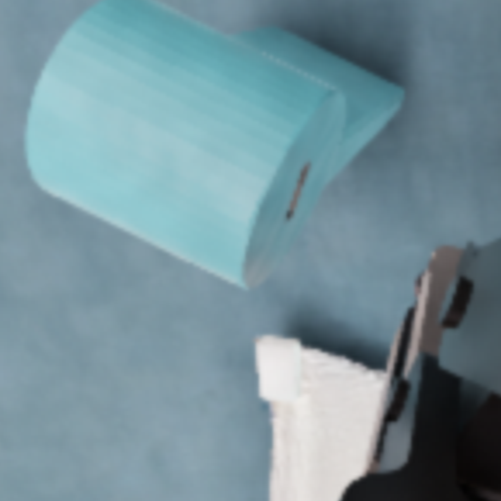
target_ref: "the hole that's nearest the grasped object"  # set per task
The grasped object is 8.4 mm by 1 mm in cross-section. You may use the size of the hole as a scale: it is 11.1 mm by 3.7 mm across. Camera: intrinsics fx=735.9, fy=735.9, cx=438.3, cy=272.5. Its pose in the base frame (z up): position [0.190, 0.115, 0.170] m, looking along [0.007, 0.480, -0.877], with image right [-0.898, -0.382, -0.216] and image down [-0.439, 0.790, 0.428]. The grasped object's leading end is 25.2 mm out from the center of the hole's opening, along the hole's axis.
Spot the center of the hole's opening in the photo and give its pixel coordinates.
(297, 192)
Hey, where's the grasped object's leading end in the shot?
(416, 279)
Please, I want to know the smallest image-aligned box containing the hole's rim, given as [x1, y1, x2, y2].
[284, 161, 311, 222]
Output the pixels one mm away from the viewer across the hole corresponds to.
1.3
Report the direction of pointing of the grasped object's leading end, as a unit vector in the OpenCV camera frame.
[-0.90, -0.43, 0.02]
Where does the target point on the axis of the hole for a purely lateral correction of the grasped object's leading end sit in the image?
(428, 256)
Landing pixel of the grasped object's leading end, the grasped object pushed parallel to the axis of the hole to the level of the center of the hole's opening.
(285, 215)
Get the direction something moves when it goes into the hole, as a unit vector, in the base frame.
[1.00, 0.00, 0.00]
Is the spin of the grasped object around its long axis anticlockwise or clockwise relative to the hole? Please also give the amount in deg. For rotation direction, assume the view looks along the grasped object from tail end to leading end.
Unclear from this view: probably between 22 deg clockwise and 12 deg anticlockwise. A closer look or another angle would help.
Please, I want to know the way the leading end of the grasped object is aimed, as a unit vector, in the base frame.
[1.00, 0.02, 0.00]
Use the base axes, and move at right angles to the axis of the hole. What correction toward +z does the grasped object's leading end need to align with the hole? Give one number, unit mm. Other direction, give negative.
-2.4
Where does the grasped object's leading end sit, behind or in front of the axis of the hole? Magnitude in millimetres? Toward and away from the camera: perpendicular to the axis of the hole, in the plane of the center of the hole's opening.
Hard to tell from this view: somewhere between 10.0 mm in front and 2.0 mm behind. A closer look or another angle would help.
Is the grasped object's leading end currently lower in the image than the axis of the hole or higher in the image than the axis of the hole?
Lower
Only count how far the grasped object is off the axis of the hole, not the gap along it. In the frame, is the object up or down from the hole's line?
It's down from the line in the frame.
